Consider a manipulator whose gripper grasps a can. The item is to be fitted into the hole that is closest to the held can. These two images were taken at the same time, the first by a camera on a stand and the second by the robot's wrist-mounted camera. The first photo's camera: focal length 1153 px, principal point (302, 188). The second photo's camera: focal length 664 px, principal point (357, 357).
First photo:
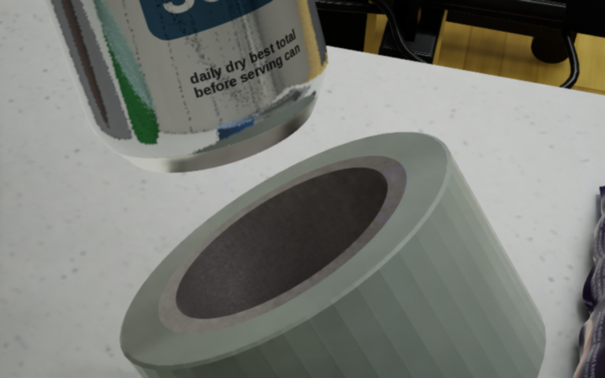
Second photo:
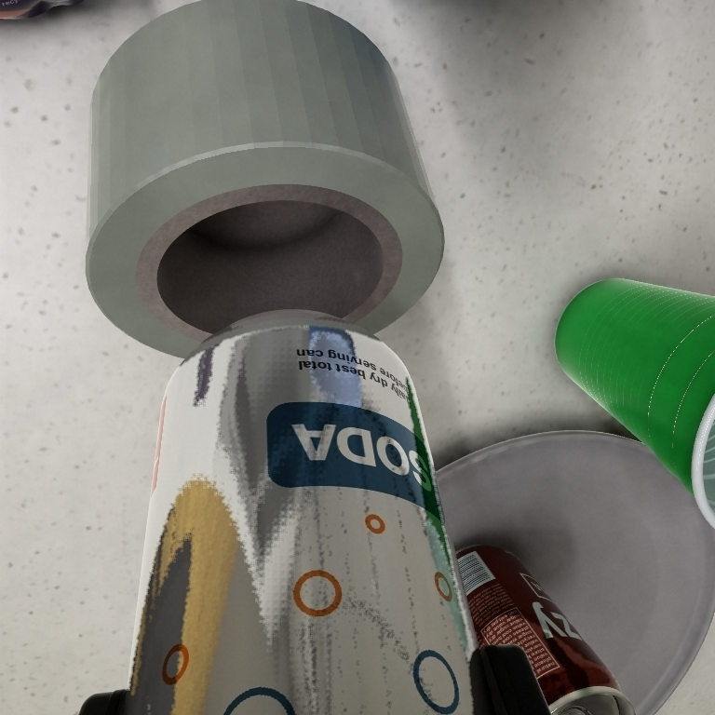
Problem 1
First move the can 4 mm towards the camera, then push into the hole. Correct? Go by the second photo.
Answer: Not yet. That move goes the wrong way. Swing the can's rear end 3.3 deg right and 16.2 deg away from the camera, pivoting on its leading end. Shift the can 4 mm away from the camera. Then slide it straight in.
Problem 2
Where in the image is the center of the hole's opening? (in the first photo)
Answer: (279, 239)
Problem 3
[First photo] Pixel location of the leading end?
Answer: (220, 125)
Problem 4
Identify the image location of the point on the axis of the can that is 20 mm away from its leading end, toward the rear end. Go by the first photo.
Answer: (196, 47)
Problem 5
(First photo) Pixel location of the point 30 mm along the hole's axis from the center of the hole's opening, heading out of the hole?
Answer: (216, 139)
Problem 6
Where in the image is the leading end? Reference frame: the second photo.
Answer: (289, 381)
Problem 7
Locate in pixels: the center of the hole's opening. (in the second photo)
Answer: (273, 279)
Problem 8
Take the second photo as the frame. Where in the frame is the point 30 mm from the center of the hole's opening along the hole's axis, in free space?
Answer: (288, 378)
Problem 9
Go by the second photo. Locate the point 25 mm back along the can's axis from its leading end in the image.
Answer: (295, 466)
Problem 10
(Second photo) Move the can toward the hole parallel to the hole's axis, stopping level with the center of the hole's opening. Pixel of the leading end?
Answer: (273, 271)
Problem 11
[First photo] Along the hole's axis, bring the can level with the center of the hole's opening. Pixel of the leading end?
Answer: (290, 236)
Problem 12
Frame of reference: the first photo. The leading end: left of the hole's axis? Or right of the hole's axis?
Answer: right
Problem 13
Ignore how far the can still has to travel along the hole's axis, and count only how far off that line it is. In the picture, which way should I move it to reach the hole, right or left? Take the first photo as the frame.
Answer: left
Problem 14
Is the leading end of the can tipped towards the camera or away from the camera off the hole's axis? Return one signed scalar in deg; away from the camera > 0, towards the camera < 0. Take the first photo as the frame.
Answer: 8.5
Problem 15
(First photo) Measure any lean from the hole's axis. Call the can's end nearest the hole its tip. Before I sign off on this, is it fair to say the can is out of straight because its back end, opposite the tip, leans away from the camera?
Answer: No
